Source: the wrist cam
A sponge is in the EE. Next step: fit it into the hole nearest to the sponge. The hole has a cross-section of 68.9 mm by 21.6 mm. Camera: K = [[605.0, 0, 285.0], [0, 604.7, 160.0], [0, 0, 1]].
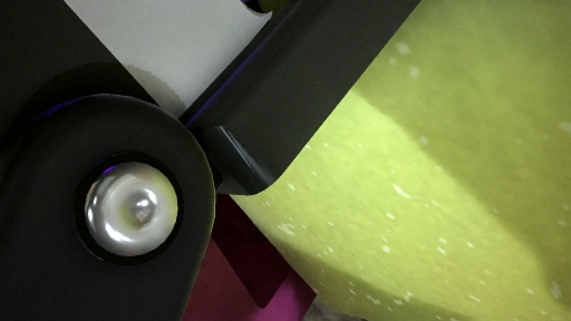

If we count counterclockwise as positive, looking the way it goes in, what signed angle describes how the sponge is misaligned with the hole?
4°

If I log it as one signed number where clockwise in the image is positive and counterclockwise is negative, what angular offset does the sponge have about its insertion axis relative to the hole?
-4°

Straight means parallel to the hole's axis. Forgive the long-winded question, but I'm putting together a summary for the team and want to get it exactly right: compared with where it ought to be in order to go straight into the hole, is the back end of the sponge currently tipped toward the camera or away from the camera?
Toward

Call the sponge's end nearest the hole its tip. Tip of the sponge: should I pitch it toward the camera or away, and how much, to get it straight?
Toward, 14°

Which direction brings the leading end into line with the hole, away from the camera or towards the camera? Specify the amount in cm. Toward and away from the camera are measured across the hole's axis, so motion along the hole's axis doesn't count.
towards, 0.62 cm

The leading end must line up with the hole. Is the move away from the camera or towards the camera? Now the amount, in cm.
towards, 0.62 cm
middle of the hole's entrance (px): (213, 156)
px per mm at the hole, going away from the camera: 3.7
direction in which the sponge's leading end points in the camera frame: [-0.58, 0.02, 0.81]
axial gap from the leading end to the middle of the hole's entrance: 0.73 cm
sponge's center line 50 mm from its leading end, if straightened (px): (518, 158)
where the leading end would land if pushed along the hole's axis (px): (236, 164)
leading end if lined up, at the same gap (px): (240, 155)
